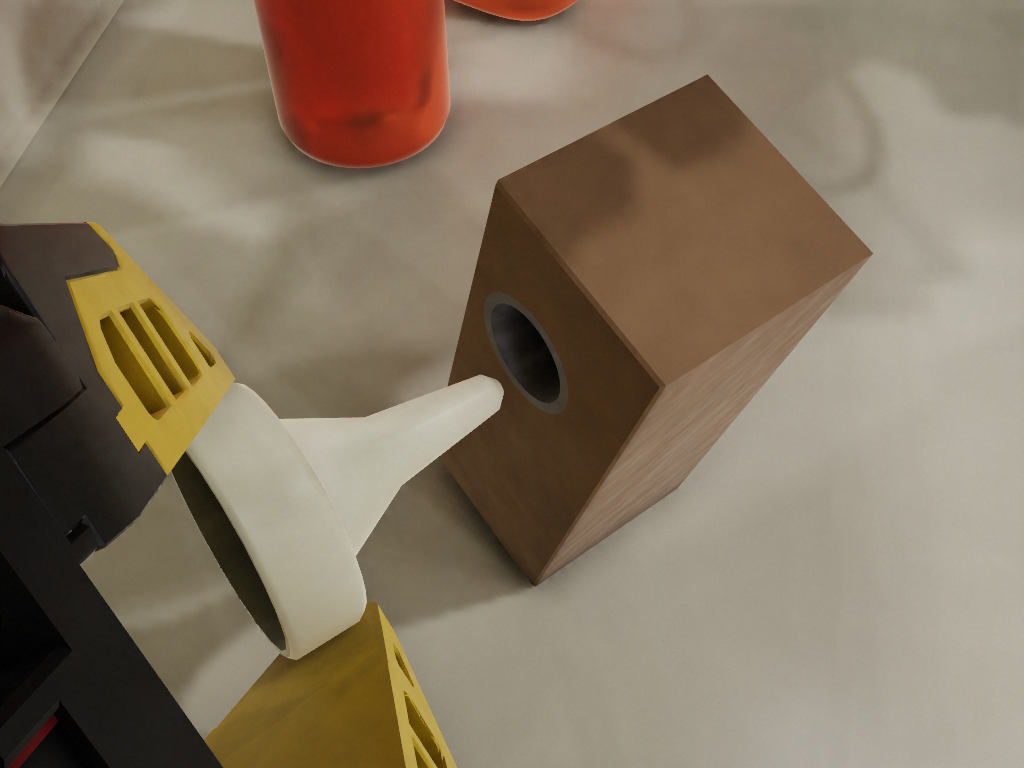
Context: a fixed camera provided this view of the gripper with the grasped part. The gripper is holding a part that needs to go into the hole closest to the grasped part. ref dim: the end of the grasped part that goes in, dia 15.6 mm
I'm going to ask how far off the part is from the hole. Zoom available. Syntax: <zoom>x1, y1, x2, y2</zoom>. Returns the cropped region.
<zoom>100, 180, 590, 670</zoom>
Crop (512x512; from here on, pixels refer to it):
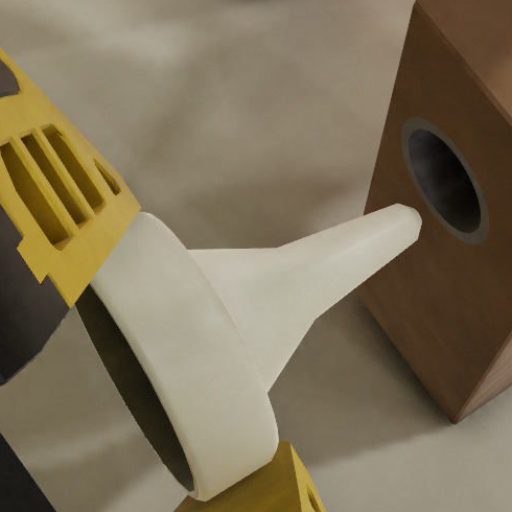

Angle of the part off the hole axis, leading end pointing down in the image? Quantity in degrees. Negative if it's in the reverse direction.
1

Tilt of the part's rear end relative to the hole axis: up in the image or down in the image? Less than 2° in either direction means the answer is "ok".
ok

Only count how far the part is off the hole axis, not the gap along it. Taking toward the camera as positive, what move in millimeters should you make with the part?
-3.0 mm

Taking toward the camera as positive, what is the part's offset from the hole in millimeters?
3.0 mm

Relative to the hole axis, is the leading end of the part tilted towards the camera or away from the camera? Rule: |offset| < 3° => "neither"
neither
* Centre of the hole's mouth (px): (443, 181)
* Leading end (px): (416, 216)
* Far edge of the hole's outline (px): (424, 193)
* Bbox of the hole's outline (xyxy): [408, 128, 480, 232]
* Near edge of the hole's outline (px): (464, 168)
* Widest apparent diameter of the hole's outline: 118 px
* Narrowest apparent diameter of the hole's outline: 47 px
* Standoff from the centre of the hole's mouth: 8.3 mm
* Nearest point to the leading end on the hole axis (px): (402, 206)
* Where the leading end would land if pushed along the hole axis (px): (458, 191)
